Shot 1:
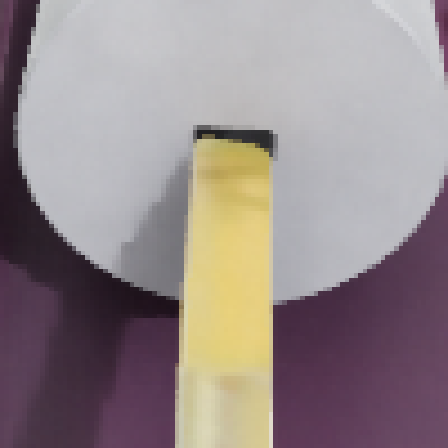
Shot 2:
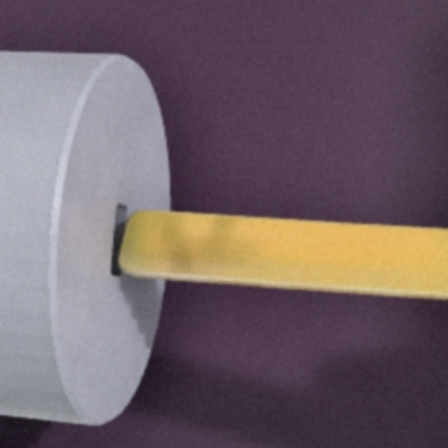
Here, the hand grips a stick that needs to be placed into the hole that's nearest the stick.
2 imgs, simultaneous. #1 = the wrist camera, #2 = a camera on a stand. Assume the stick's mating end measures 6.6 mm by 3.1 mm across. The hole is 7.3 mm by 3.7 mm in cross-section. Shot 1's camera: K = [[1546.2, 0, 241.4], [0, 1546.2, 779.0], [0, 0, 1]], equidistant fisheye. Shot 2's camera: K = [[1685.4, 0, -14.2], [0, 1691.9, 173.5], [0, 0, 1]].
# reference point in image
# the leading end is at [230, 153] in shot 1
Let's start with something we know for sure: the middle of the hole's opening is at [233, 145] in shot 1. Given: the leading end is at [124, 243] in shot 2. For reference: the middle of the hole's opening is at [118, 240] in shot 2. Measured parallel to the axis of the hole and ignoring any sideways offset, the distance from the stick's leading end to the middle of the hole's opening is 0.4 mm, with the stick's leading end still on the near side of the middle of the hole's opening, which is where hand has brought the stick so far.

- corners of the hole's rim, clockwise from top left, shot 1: [191, 126], [278, 130], [275, 165], [190, 161]
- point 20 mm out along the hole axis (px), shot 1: [230, 292]
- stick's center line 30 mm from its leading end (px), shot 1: [226, 351]
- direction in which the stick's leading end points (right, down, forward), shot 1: [0.00, -0.78, 0.63]
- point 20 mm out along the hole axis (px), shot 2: [315, 253]
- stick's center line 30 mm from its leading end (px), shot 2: [419, 261]
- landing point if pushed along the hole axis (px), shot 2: [120, 243]
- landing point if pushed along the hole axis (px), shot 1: [230, 150]
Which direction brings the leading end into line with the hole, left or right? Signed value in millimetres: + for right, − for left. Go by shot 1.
0
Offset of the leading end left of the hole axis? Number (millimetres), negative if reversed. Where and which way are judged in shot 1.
0
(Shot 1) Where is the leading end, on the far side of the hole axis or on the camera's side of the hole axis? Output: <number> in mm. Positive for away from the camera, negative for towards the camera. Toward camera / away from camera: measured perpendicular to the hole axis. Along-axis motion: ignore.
0
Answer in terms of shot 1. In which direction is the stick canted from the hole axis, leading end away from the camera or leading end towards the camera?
away
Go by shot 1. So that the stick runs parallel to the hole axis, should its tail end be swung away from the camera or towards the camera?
away
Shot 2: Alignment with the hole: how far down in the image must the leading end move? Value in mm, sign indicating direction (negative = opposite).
0
